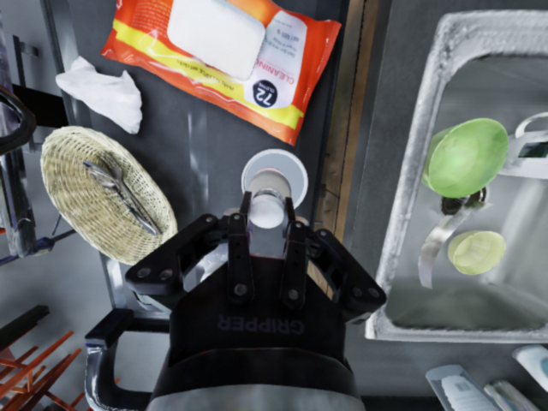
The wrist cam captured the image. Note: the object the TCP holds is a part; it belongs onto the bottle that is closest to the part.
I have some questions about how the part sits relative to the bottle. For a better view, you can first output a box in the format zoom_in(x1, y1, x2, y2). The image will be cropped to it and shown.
zoom_in(230, 160, 330, 260)
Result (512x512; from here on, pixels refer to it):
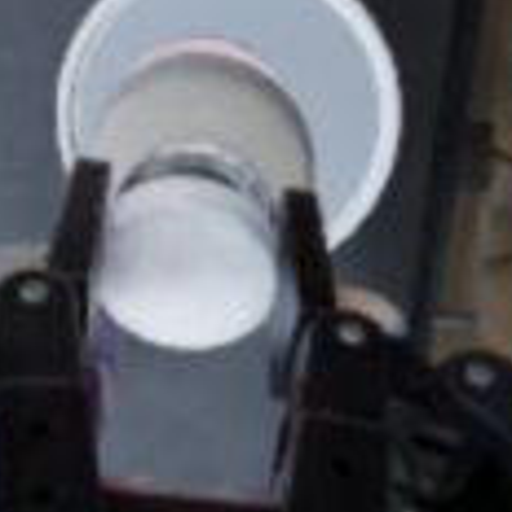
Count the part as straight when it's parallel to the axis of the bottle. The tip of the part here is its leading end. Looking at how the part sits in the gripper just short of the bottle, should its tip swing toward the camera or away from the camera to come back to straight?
Its tip should swing 23° away from the camera.
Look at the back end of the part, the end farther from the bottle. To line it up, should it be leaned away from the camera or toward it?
Toward it
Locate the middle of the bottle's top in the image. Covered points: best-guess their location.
(192, 231)
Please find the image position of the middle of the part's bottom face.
(187, 251)
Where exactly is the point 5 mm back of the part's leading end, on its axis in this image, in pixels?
(185, 269)
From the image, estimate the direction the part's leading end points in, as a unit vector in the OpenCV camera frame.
[0.05, -0.64, 0.77]
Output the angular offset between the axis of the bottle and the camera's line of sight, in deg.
16°
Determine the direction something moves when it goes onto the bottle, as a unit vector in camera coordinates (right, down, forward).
[0.00, -0.28, 0.96]
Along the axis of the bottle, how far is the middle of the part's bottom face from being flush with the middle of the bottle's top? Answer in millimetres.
Can't tell exactly at this size: roughly 11 to 30 mm. A closer look would settle it.
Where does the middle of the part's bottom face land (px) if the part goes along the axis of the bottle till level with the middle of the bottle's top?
(190, 230)
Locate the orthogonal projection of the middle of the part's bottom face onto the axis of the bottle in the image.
(190, 252)
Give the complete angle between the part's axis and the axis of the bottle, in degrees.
23°
